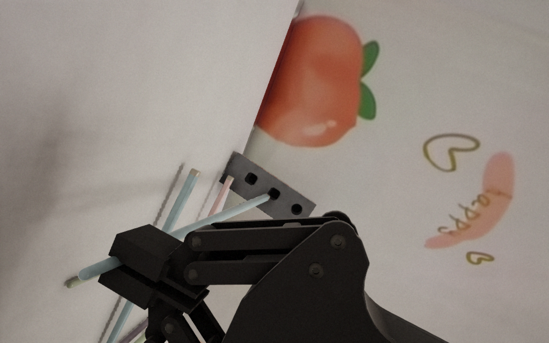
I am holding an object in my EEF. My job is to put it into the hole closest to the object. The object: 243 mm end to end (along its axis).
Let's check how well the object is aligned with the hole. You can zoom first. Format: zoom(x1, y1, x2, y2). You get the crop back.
zoom(220, 150, 320, 250)
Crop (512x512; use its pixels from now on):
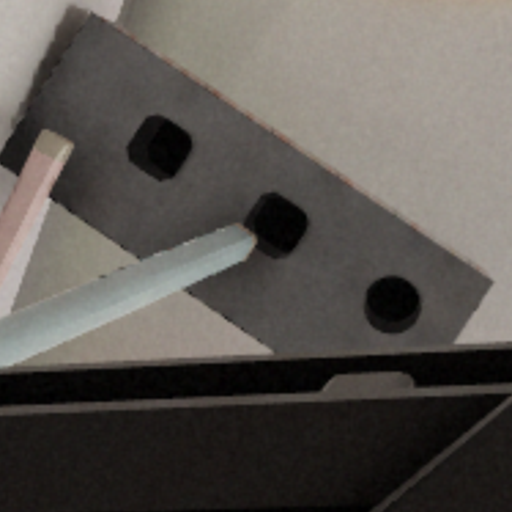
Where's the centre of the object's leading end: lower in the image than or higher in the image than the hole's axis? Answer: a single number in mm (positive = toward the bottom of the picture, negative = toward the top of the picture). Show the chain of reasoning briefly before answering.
Leading end at (239, 241), hole at (274, 225)
Gap along the axis ≈ 6.7 mm
Pushed straight in, it lands at (242, 239)
Its miss has a component of 14.3 px toward the bottom of the picture
Scale that way ≈ 4.57 px/mm
Offset = 14.3 / 4.57 = 3.1 mm
Answer: 3.1
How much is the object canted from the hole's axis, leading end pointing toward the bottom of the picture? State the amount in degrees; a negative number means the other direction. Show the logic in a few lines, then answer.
Leading end at (239, 241)
50 mm back along its center line: (179, 267)
If it were straight, that would be at (208, 256)
The difference has a component of 11.3 px toward the bottom of the picture
At about 5.51 px/mm, that's 11.3 / 5.51 = 2.1 mm
Its back end leans asin(2.1 / 50) = 2° that way, so its leading end points toward the top of the picture
Answer: -2
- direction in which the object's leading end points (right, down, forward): [0.19, -0.01, 0.98]
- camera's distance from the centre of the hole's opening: 33.0 cm
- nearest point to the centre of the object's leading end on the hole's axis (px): (272, 227)
